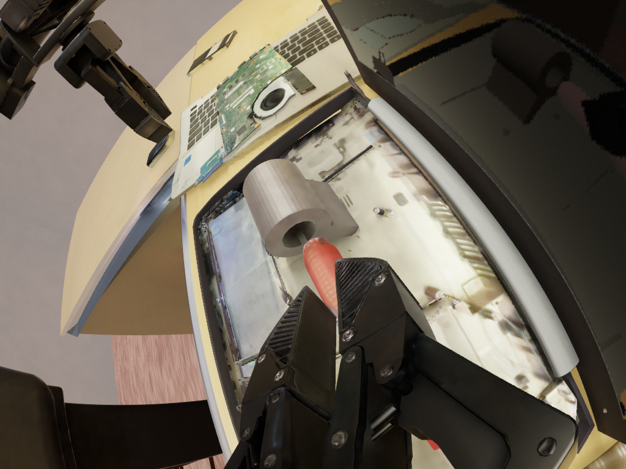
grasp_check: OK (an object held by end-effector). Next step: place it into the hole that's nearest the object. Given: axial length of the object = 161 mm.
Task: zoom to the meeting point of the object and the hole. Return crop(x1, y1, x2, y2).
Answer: crop(250, 190, 370, 310)
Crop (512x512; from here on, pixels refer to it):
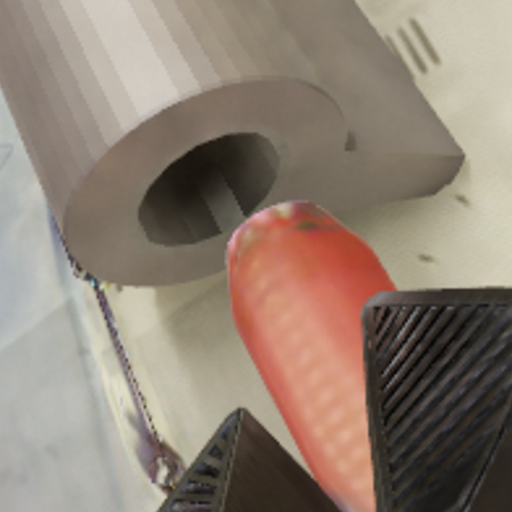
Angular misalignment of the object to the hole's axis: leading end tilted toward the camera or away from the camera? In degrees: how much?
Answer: toward, 4°
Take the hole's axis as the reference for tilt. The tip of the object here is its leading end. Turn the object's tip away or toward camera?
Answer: away
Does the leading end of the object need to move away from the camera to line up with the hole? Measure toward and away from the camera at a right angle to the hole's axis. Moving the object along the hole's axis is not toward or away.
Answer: yes
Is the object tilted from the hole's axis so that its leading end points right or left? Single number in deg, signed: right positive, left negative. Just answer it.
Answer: -1
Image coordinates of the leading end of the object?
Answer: (264, 227)
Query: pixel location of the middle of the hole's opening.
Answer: (210, 191)
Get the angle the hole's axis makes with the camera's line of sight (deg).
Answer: 56°
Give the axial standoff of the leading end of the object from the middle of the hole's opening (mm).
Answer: 11.0 mm
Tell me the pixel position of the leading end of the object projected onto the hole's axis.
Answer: (239, 245)
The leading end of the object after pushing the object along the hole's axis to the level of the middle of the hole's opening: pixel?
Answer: (234, 173)
